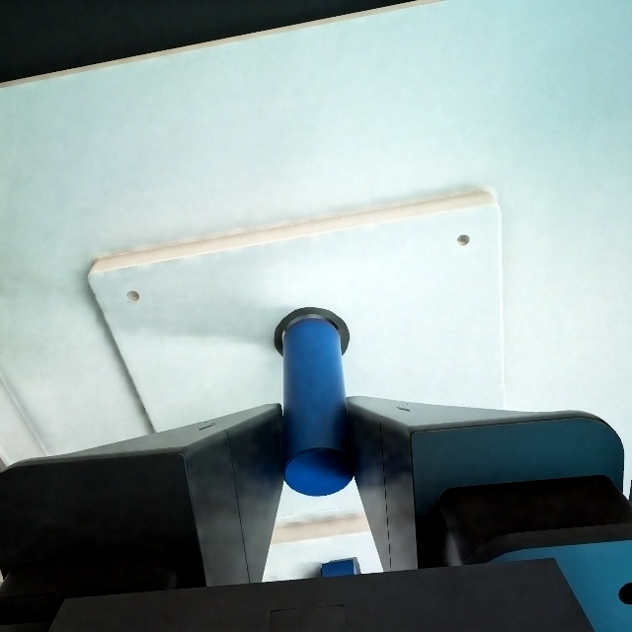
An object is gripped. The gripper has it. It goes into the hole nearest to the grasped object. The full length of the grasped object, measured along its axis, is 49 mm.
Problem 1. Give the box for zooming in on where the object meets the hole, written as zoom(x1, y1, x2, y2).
zoom(210, 260, 460, 510)
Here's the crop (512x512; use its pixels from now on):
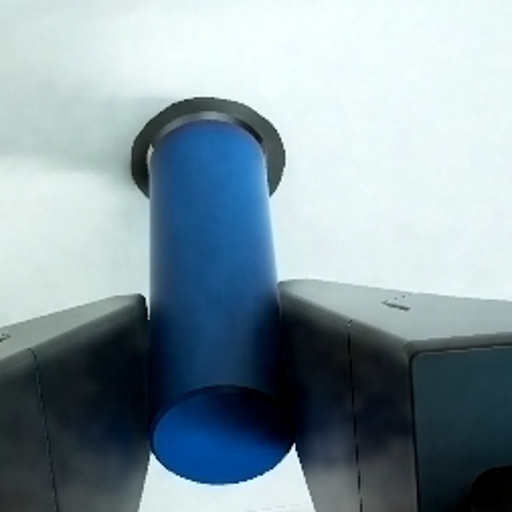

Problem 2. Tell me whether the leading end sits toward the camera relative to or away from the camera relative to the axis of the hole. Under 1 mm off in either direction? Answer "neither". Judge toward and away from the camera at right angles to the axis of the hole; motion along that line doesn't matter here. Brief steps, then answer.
Leading end at [207, 164], hole at [207, 161]
Gap along the axis ≈ 3.0 mm
Pushed straight in, it lands at [206, 151]
Its miss has a component of 10.2 px toward the camera
Scale that way ≈ 5.7 px/mm
Offset = 10.2 / 5.7 = 1.8 mm
Answer: Toward

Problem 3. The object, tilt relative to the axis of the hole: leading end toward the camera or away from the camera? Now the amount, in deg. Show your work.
Leading end at [207, 164]
30 mm back along its center line: [214, 315]
If it were straight, that would be at [213, 314]
The difference has a component of 1.0 px away from the camera
At about 6.11 px/mm, that's 1.0 / 6.11 = 0.2 mm
Its back end leans asin(0.2 / 30) = 0° that way
Answer: 0°

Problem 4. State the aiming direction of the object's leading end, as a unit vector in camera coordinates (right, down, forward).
[-0.04, -0.58, 0.82]

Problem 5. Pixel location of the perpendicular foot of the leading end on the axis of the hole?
[208, 174]
